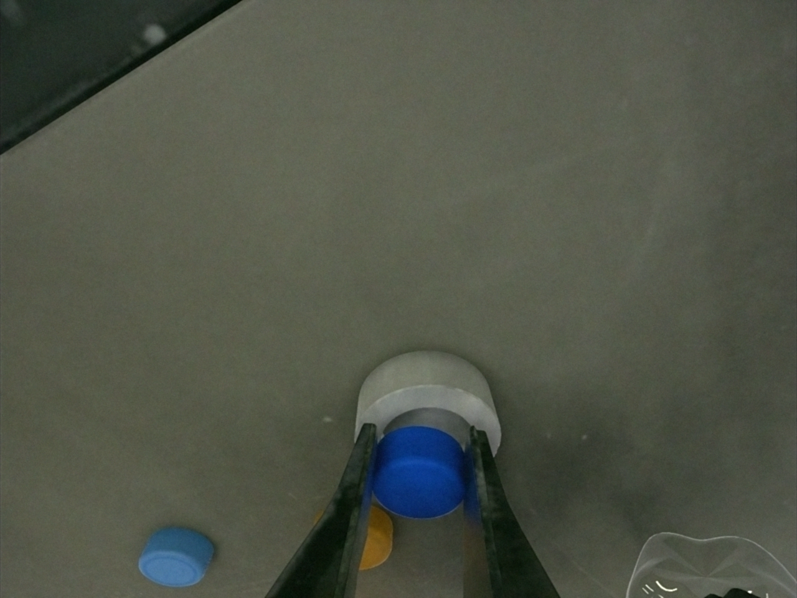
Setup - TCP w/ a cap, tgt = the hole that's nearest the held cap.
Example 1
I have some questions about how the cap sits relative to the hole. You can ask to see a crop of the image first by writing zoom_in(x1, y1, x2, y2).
zoom_in(290, 320, 500, 530)
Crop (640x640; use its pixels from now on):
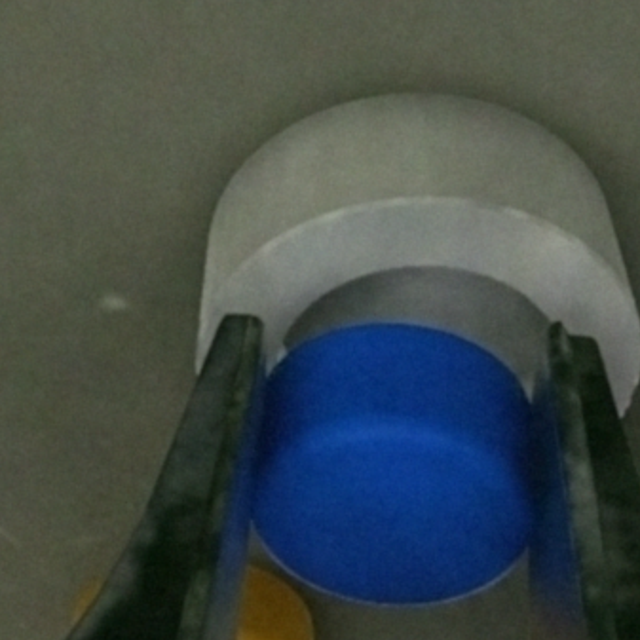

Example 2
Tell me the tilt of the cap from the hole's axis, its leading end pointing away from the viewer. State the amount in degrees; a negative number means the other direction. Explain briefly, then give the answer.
If it were straight, the cap would be seen about 50° from end-on
It's seen about 51° from end-on
Its rear end leans 51 - 50 = 1° away from the viewer, so its leading end points toward the viewer
Answer: -1

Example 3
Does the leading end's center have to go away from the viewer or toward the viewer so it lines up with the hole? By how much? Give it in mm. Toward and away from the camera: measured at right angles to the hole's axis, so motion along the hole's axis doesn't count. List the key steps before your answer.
Leading end at (394, 419), hole at (419, 371)
Gap along the axis ≈ 10.4 mm
Pushed straight in, it lands at (390, 348)
Its miss has a component of 24.5 px toward the viewer
Scale that way ≈ 5.83 px/mm
Offset = 24.5 / 5.83 = 4.2 mm
Answer: 4.2 mm away
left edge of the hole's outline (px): (276, 380)
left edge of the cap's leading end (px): (258, 418)
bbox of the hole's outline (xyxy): [276, 265, 562, 467]
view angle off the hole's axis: 49°
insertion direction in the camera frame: [0.00, -0.49, 0.87]
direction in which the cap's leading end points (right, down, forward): [0.07, -0.50, 0.86]
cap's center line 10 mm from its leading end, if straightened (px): (398, 497)
